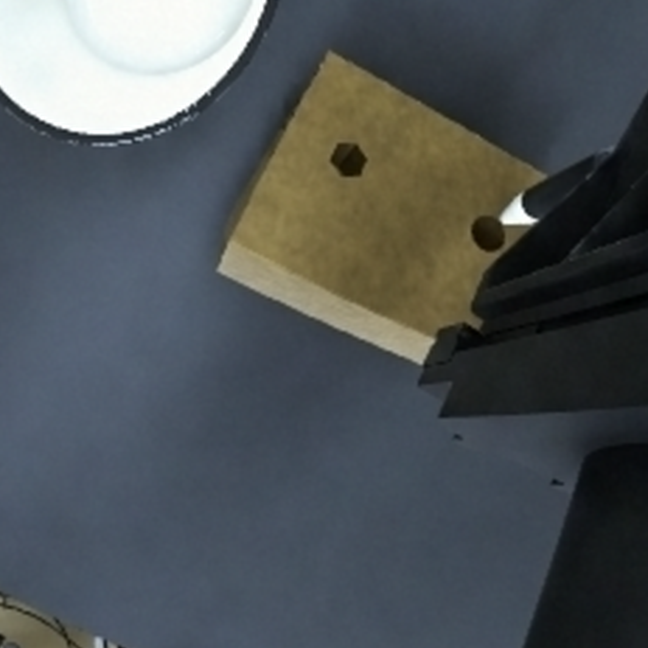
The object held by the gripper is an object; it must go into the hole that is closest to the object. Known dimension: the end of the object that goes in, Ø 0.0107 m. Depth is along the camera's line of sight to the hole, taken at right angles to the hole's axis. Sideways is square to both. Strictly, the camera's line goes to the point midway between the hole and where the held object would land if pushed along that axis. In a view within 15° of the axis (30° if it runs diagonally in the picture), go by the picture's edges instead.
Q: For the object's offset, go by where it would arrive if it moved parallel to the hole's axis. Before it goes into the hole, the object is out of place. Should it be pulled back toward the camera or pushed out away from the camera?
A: Pulled back
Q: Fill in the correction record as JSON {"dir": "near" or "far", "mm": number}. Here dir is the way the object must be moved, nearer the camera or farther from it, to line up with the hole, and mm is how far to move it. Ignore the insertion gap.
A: {"dir": "near", "mm": 3.8}
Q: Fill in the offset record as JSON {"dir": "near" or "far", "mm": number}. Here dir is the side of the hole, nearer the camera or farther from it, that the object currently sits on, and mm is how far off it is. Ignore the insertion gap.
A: {"dir": "far", "mm": 3.8}
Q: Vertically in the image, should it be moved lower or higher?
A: Lower
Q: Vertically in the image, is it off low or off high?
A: High
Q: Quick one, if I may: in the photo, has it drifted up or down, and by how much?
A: Up, 1.7 mm
